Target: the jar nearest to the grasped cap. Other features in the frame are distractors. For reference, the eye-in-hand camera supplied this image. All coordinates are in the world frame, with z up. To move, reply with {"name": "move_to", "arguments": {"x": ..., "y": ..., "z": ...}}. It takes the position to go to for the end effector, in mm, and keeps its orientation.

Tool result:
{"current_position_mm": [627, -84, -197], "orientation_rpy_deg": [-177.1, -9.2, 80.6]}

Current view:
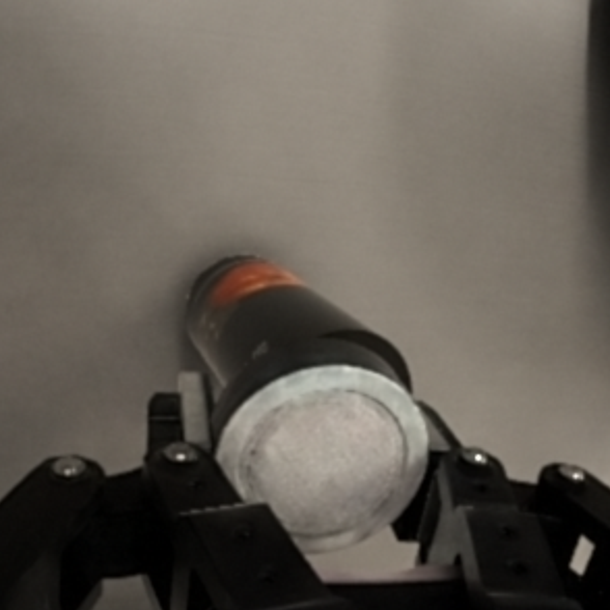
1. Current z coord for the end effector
-197
